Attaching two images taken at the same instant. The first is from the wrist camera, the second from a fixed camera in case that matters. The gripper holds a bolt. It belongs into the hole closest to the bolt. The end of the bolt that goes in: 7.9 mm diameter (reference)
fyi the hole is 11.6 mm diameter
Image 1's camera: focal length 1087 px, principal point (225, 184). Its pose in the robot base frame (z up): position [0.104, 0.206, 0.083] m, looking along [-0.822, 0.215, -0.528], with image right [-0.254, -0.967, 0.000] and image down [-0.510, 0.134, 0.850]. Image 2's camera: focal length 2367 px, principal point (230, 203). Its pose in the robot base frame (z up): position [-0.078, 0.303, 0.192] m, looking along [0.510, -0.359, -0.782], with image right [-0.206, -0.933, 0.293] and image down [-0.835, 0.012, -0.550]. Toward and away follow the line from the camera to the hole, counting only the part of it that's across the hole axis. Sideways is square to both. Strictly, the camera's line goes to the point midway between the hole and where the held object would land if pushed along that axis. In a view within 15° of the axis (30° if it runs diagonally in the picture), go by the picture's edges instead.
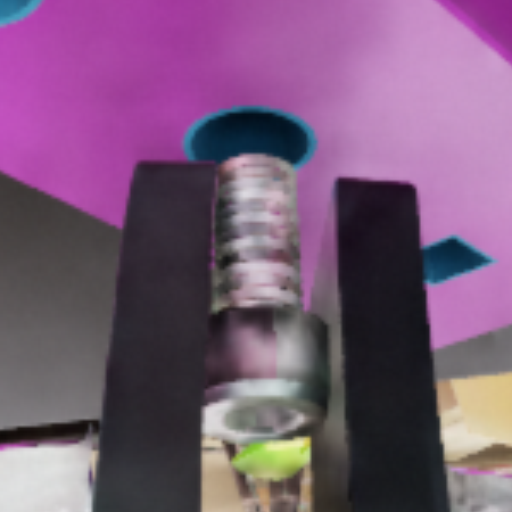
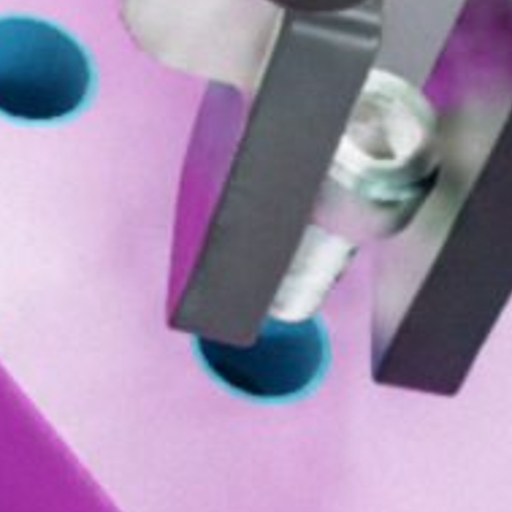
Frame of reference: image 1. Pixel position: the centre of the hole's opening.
(249, 145)
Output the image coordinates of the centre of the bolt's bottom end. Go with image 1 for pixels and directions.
(254, 178)
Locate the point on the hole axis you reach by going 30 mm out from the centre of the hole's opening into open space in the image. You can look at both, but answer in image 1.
(254, 443)
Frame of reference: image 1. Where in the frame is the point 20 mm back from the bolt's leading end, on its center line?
(260, 379)
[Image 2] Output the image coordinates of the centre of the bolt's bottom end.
(283, 281)
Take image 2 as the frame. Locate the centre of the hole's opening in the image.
(259, 339)
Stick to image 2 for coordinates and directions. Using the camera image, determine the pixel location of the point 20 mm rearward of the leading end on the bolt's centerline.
(363, 150)
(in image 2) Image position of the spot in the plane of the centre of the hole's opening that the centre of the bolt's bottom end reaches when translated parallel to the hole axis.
(264, 313)
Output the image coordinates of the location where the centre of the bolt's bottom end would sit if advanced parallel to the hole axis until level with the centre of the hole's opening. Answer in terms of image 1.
(253, 129)
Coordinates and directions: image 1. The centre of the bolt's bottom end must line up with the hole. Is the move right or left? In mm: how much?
left, 0.4 mm
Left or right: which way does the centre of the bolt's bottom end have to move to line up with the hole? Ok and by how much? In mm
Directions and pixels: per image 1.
left, 0.4 mm
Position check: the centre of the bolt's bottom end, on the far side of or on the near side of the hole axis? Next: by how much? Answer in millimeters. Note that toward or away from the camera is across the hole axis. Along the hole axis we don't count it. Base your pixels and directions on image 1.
near side, 2.7 mm
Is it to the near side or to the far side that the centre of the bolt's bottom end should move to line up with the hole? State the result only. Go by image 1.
far side
